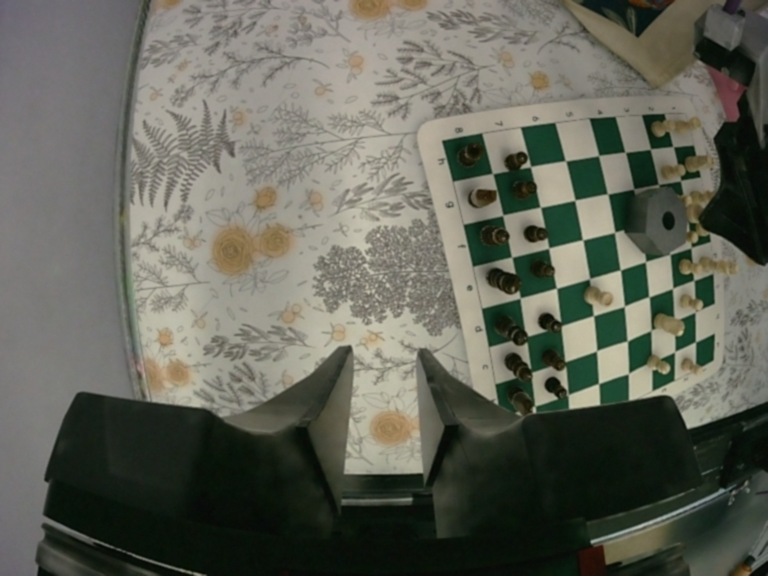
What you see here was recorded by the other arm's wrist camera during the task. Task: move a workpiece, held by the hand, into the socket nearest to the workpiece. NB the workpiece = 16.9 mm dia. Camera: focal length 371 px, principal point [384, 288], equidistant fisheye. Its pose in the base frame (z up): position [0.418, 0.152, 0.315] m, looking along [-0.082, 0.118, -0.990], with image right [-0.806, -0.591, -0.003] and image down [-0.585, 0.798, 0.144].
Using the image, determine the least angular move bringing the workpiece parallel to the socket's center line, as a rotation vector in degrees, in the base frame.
[1, 0, 0]

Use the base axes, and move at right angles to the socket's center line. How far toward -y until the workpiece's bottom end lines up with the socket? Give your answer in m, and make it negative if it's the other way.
-0.007

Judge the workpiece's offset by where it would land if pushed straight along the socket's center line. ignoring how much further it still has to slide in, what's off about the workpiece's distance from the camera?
it's too far

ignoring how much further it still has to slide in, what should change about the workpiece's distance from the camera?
make it closer

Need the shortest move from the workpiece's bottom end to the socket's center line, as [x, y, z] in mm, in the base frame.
[-1.8, 7.4, 0.0]

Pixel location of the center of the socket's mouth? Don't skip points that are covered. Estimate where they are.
[668, 220]

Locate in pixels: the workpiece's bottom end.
[692, 213]

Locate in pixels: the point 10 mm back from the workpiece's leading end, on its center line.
[699, 213]

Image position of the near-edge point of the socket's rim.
[662, 221]

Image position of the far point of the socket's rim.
[674, 220]

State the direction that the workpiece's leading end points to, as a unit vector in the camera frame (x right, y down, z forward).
[0.01, -0.16, 0.99]

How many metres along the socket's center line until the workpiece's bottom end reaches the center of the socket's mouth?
0.030 m

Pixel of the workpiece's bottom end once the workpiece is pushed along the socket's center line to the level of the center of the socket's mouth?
[670, 213]
